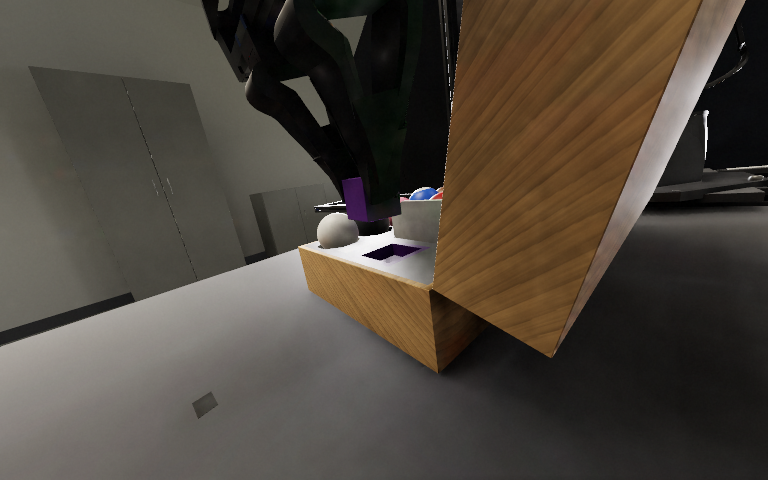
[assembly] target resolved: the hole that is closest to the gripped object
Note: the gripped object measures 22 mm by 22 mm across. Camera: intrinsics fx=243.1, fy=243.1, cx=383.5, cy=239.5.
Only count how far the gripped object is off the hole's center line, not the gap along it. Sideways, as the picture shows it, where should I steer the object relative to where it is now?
Further right
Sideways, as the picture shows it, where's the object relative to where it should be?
Too far left
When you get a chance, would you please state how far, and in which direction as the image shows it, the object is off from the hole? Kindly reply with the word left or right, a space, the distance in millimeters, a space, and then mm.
left 5.9 mm
